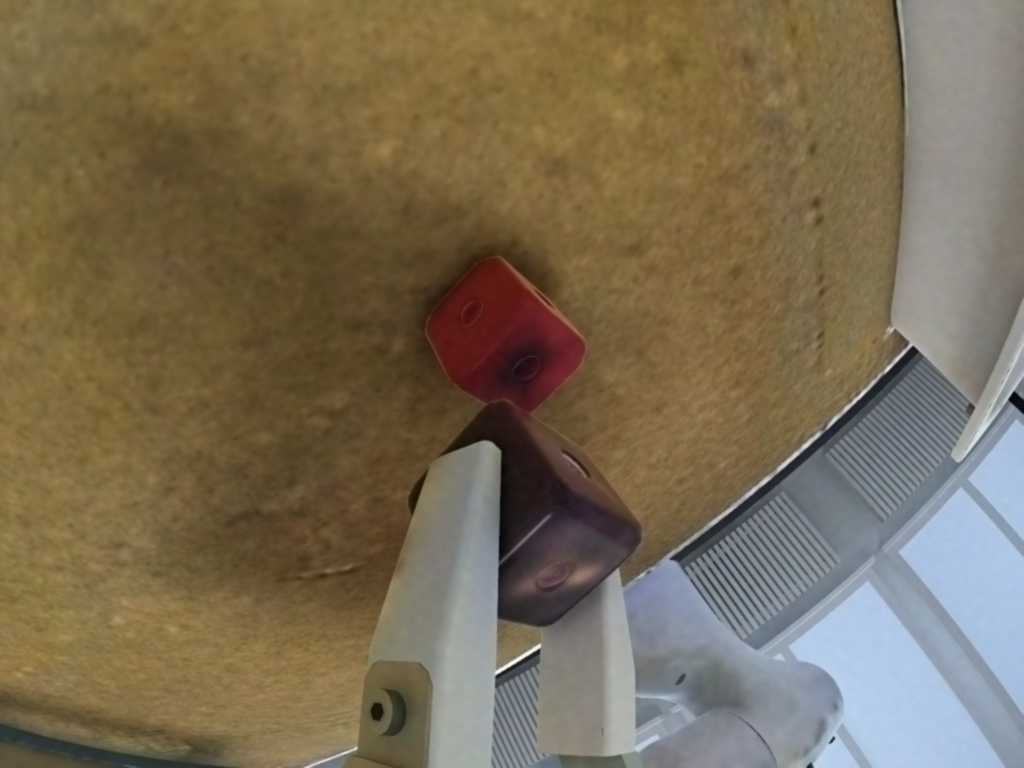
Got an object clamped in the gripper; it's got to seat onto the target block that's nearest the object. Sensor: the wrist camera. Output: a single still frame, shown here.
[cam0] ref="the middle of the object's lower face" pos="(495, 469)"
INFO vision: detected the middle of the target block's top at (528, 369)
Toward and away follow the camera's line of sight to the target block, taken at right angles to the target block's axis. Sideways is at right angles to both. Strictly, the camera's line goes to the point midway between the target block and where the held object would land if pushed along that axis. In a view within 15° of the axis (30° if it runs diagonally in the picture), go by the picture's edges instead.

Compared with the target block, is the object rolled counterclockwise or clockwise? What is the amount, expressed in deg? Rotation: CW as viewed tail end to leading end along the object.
1° counterclockwise
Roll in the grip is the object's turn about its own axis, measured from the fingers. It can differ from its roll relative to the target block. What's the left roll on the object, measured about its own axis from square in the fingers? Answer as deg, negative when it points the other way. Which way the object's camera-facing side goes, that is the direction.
1
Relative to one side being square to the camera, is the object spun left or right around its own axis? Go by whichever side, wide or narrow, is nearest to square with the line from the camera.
left
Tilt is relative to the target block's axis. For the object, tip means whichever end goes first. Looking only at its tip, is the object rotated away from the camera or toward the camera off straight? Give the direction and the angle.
Away from the camera, 8°
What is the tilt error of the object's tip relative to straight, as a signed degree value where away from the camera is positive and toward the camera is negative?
+8°
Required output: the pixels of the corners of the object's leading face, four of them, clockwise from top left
(493, 389), (581, 446), (496, 532), (400, 493)
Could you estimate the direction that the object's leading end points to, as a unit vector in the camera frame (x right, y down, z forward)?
[-0.37, -0.52, 0.77]
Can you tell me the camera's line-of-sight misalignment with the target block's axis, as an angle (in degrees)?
47
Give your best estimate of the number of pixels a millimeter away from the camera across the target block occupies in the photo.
2.5
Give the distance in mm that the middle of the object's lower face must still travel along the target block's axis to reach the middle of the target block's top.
23.5 mm
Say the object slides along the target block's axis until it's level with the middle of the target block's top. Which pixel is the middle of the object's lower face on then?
(463, 409)
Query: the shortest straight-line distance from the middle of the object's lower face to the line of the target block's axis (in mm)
21.3
